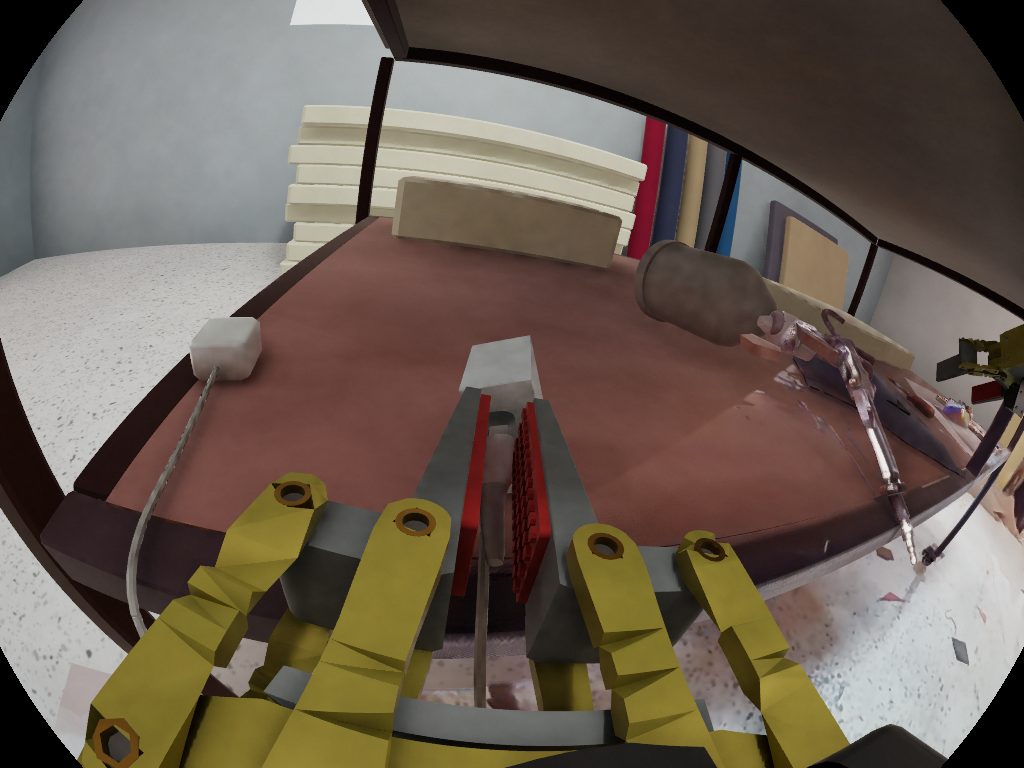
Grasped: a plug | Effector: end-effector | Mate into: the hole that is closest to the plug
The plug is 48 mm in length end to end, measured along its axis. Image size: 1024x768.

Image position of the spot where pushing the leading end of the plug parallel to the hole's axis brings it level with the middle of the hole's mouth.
[501, 409]
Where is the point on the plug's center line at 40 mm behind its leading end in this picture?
[493, 526]
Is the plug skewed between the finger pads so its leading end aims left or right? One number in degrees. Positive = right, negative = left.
-1.0
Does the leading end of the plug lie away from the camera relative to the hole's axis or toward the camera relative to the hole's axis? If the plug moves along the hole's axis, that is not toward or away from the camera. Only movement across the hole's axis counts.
toward
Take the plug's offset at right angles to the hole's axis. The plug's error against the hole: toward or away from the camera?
Toward
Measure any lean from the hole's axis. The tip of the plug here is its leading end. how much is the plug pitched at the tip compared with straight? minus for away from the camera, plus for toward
+5.2°
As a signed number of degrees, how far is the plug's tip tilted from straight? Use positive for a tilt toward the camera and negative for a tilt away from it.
+5.2°
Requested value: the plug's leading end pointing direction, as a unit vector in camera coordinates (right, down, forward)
[0.02, -0.56, 0.83]
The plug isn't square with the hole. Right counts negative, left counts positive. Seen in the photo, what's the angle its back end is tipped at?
-1.6°
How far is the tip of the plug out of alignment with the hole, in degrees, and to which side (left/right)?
1.6 degrees, left
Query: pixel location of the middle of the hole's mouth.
[497, 421]
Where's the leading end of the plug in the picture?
[499, 426]
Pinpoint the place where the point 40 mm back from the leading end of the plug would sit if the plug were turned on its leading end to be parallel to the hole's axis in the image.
[489, 516]
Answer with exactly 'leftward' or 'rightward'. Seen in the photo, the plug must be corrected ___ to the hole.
leftward
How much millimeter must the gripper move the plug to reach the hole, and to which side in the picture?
1 mm to the left
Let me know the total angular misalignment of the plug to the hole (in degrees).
5.5°
